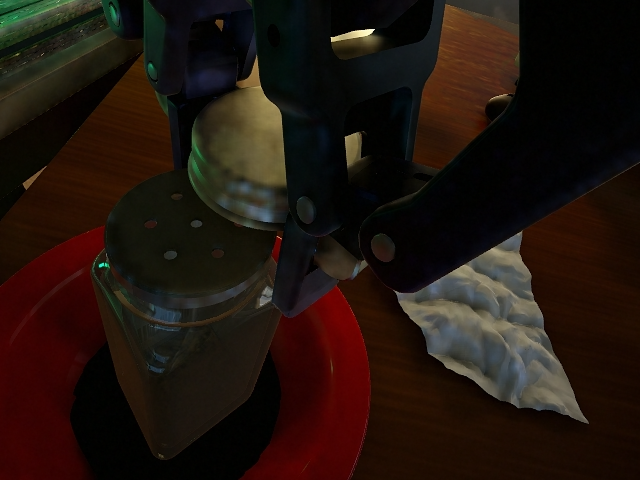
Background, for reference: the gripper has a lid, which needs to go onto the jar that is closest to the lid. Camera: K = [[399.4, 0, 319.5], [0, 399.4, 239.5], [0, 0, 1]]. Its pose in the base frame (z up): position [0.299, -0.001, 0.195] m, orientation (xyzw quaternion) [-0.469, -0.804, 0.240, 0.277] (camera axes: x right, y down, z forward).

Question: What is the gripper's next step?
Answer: Move the lid 0.0183 m left and 0.0178 m towards the camera. Then slide it straight on.
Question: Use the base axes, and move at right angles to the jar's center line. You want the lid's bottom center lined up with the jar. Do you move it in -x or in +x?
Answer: +x
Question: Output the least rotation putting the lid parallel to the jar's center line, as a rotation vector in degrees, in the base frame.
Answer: [-1, 0, 0]
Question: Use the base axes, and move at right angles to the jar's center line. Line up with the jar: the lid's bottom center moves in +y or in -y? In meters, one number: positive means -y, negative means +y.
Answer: 0.0075
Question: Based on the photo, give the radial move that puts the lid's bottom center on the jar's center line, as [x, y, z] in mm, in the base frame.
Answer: [24.4, -7.5, 0.0]
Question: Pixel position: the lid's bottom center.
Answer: (274, 167)
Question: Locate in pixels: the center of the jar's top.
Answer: (197, 222)
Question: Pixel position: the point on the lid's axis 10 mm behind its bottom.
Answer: (279, 137)
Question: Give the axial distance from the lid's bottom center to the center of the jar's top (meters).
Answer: 0.0056 m
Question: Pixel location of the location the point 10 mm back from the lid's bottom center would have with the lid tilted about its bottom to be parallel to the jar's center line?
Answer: (279, 137)
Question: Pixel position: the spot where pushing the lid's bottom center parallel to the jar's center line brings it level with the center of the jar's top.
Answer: (271, 183)
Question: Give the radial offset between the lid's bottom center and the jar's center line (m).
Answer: 0.0255 m
